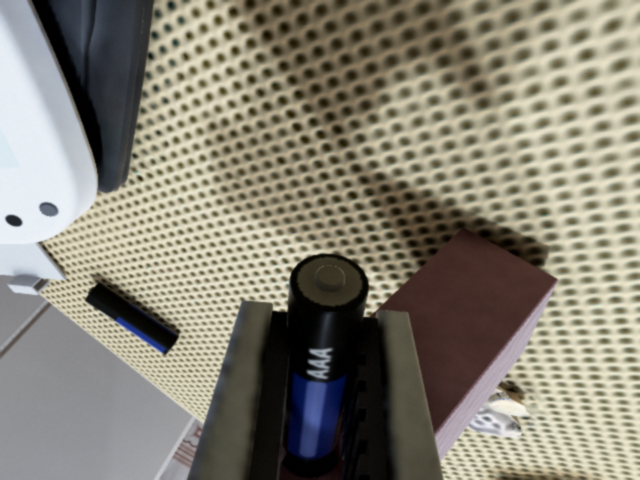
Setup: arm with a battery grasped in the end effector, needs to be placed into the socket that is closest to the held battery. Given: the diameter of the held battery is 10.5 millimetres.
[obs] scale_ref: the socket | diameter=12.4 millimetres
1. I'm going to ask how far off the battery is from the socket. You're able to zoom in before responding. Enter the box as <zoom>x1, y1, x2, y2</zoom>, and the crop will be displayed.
<zoom>180, 260, 400, 480</zoom>
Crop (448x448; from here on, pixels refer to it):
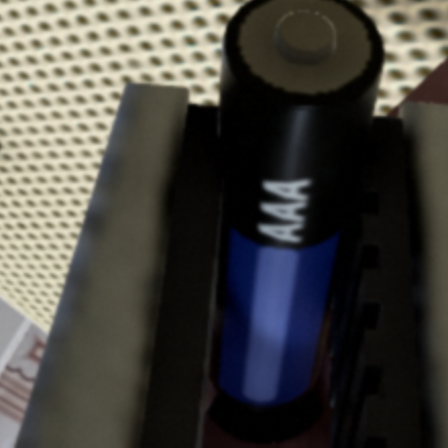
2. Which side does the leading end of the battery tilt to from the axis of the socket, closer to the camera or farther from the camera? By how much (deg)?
Closer, 1°
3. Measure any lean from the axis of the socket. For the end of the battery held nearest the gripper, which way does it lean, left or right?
right
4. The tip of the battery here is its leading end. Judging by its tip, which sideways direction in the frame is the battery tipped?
Left
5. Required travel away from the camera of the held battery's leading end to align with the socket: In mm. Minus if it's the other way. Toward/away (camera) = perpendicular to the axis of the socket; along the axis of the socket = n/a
0
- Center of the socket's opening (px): (265, 375)
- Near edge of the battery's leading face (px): (263, 417)
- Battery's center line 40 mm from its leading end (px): (300, 74)
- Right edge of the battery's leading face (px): (320, 360)
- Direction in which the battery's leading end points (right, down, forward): [-0.08, 0.72, 0.69]
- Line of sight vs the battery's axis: 27°
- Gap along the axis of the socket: 3 mm
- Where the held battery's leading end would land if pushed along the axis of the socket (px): (262, 373)
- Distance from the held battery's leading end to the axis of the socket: 0 mm
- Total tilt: 4°
